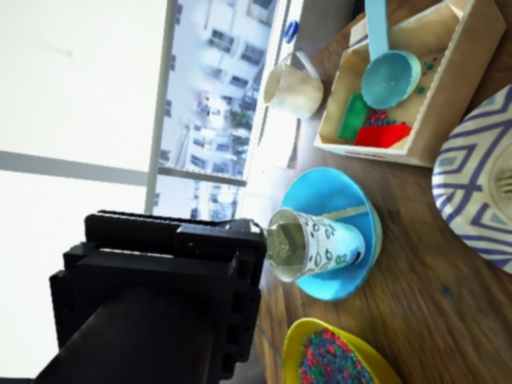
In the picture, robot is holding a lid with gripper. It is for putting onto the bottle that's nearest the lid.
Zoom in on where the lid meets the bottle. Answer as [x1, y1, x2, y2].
[220, 190, 320, 290]
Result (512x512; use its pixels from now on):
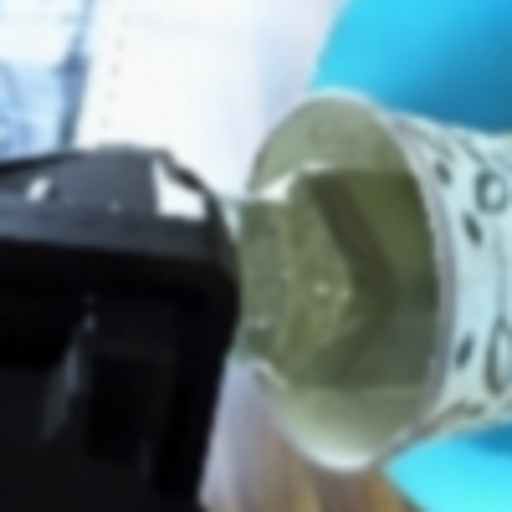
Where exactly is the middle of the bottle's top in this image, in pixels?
[210, 276]
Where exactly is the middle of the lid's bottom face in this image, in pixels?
[175, 269]
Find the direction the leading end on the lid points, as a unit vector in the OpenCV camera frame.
[0.83, 0.01, 0.56]
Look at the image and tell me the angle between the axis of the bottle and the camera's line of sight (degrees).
62°
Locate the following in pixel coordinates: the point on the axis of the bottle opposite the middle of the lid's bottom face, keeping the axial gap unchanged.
[146, 275]
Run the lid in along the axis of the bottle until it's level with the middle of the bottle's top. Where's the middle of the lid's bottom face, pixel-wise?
[242, 270]
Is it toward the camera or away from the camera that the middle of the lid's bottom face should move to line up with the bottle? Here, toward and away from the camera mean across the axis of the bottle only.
Away
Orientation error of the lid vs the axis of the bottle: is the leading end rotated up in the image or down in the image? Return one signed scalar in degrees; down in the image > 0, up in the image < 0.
-9
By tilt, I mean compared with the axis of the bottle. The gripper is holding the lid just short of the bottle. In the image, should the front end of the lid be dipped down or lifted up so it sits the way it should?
down
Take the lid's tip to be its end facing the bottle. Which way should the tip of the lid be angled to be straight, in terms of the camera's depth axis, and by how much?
Toward the camera, 7°
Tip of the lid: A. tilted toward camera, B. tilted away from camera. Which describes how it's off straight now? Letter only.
B
